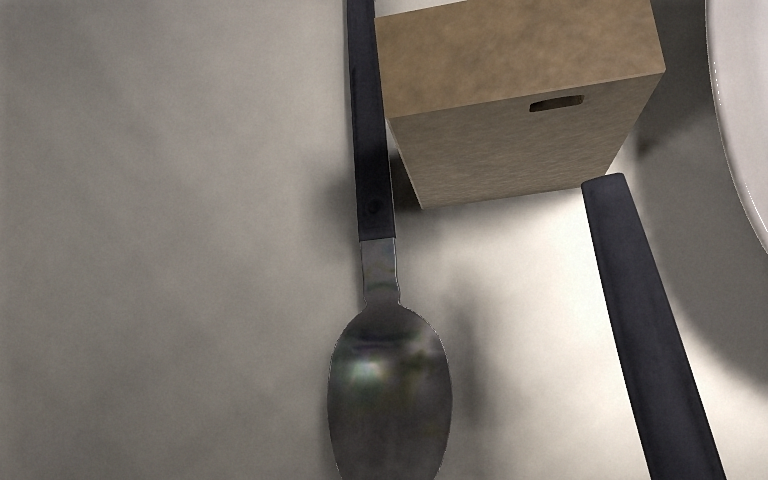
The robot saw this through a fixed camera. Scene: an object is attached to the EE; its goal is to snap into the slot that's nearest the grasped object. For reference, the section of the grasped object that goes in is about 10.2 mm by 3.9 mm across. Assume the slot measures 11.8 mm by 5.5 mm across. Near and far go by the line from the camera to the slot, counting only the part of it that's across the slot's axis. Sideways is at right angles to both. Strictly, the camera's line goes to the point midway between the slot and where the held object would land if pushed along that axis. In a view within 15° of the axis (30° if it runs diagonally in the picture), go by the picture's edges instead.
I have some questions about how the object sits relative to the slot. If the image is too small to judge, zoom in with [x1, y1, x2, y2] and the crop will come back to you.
[410, 20, 720, 330]
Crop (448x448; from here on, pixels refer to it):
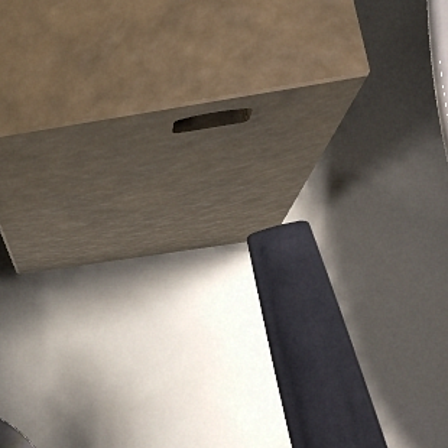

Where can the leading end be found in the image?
(276, 227)

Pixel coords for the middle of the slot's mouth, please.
(211, 120)

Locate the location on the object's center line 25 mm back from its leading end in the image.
(320, 384)

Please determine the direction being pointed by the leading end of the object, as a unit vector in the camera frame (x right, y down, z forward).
[-0.09, -0.91, 0.41]

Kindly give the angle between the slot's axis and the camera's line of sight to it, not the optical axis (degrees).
66 degrees

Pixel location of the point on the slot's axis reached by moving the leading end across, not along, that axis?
(232, 231)

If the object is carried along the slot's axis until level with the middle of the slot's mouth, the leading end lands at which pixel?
(254, 116)

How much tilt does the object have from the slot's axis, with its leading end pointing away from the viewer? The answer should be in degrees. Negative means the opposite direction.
10

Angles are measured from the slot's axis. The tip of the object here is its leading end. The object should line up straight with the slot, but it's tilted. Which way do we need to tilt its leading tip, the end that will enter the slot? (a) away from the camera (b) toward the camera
b

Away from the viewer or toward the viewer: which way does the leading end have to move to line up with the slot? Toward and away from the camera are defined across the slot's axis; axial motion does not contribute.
toward

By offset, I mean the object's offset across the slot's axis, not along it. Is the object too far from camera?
Yes

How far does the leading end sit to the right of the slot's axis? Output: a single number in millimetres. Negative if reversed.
6

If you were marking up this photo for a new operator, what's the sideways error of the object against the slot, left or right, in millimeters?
Right, 6 mm

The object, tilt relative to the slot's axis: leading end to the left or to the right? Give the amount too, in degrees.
left, 4 degrees

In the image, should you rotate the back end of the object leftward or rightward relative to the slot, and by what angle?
Leftward, 4°

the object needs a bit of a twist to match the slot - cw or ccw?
cw

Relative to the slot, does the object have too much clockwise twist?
No.

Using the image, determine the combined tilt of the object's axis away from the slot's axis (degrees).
11 degrees
